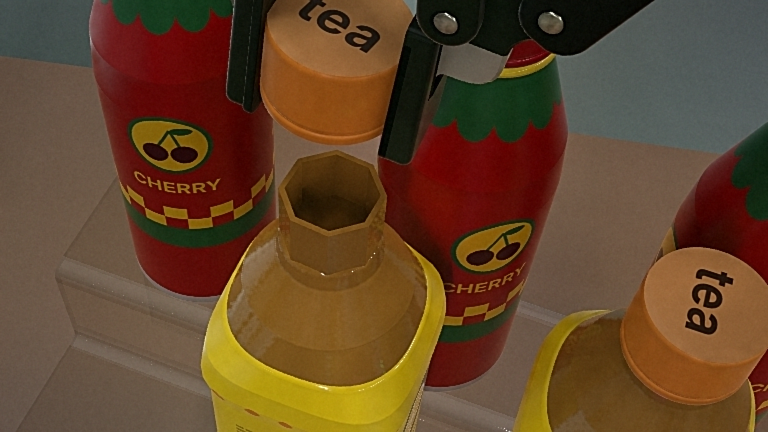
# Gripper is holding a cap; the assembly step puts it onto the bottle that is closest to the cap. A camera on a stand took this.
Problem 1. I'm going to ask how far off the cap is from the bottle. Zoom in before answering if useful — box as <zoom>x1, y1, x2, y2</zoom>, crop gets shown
<zoom>170, 0, 550, 380</zoom>
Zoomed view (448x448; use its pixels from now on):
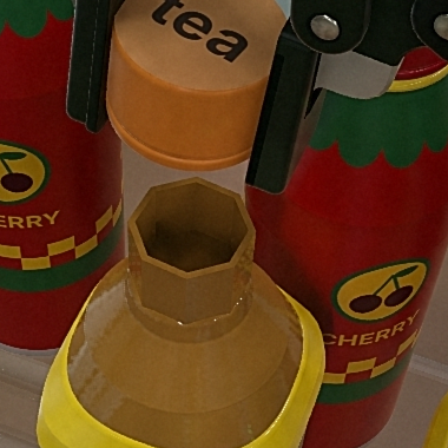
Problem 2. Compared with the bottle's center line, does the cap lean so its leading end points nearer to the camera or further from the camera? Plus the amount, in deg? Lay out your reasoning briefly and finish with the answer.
Leading end at x=191, y=110
20 mm back along its center line: x=202, y=29
If it were straight, that would be at x=194, y=30
The difference has a component of 1.7 px further from the camera
At about 4.15 px/mm, that's 1.7 / 4.15 = 0.4 mm
Its upper end leans asin(0.4 / 20) = 1° that way, so its leading end points nearer to the camera
Final answer: Nearer, 1 degree
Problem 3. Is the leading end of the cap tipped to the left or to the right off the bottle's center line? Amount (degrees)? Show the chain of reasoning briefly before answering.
Leading end at x=191, y=110
20 mm back along its center line: x=202, y=29
If it were straight, that would be at x=194, y=30
The difference has a component of 8.6 px to the right
At about 5.88 px/mm, that's 8.6 / 5.88 = 1.5 mm
Its upper end leans asin(1.5 / 20) = 4° that way, so its leading end points to the left
Final answer: Left, 4 degrees
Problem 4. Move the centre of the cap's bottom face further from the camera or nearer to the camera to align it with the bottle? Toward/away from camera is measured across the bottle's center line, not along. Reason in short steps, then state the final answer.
Leading end at x=191, y=110, bottle at x=191, y=226
Gap along the axis ≈ 30.5 mm
Pushed straight on, it lands at x=187, y=211
Its miss has a component of 14.1 px further from the camera
Scale that way ≈ 3.93 px/mm
Offset = 14.1 / 3.93 = 3.6 mm
Final answer: Nearer
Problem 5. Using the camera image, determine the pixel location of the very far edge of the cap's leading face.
x=193, y=50
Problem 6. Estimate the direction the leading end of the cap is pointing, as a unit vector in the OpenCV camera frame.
[-0.14, 0.59, 0.79]
